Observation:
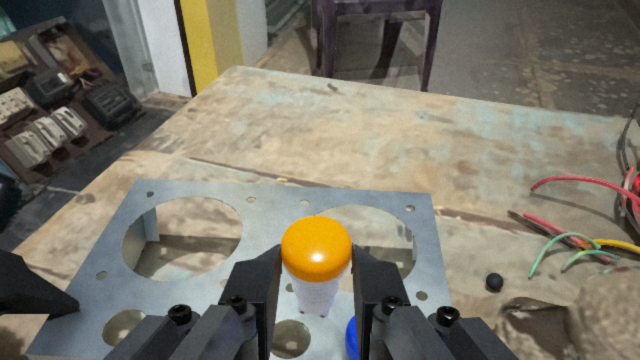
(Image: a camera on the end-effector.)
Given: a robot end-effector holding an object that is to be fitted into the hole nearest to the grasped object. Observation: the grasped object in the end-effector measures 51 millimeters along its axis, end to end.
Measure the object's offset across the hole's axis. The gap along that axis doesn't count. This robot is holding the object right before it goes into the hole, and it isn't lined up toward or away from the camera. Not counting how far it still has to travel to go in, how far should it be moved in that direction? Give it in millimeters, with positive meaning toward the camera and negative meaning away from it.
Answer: +1.2 mm
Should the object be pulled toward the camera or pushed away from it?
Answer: pulled
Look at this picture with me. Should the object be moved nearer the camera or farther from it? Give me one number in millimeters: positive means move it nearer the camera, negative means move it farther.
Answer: +1.2 mm
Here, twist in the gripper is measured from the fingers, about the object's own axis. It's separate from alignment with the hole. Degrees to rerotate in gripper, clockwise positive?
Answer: -11°
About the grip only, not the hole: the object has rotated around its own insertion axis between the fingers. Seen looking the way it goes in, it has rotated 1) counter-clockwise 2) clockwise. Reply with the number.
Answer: 2
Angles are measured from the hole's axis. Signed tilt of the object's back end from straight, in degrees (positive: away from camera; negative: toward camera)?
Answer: -6°
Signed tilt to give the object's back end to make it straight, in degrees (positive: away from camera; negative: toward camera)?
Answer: +6°
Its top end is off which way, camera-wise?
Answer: Toward the camera.
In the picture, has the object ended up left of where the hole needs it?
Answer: No
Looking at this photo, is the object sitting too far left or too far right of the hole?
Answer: It's sitting too far right.
